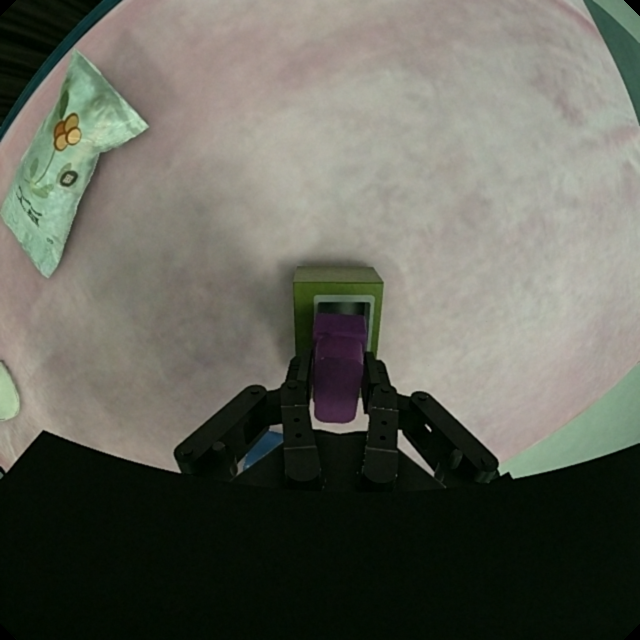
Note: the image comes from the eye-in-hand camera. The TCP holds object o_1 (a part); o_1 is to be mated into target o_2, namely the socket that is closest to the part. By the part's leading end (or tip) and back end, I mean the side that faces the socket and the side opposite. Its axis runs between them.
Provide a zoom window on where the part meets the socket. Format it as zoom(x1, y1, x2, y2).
zoom(230, 240, 410, 420)
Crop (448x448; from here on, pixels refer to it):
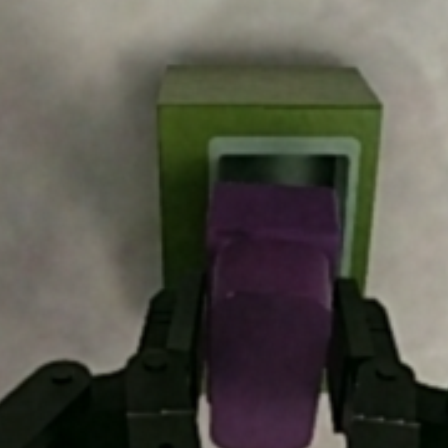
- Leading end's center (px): (267, 281)
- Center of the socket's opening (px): (280, 265)
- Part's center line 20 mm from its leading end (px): (266, 333)
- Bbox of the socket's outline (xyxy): [217, 153, 350, 361]
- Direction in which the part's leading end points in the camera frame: [0.05, -0.56, 0.82]
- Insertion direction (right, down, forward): [-0.01, -0.41, 0.91]
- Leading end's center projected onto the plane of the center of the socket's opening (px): (265, 267)

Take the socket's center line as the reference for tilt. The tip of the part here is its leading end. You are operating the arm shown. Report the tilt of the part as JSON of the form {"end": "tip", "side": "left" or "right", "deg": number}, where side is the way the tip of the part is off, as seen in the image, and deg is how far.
{"end": "tip", "side": "right", "deg": 5}

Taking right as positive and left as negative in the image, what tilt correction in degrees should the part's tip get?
-5°

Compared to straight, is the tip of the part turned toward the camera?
Yes

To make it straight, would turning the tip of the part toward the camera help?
No

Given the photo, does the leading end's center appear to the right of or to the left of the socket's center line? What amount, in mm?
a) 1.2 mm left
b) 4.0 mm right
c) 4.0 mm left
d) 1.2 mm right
c

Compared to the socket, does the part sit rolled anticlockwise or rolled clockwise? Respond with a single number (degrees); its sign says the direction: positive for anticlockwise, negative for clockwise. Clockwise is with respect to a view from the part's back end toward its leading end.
-1

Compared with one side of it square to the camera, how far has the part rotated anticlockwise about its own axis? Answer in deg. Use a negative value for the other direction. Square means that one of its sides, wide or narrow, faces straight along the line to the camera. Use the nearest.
-3
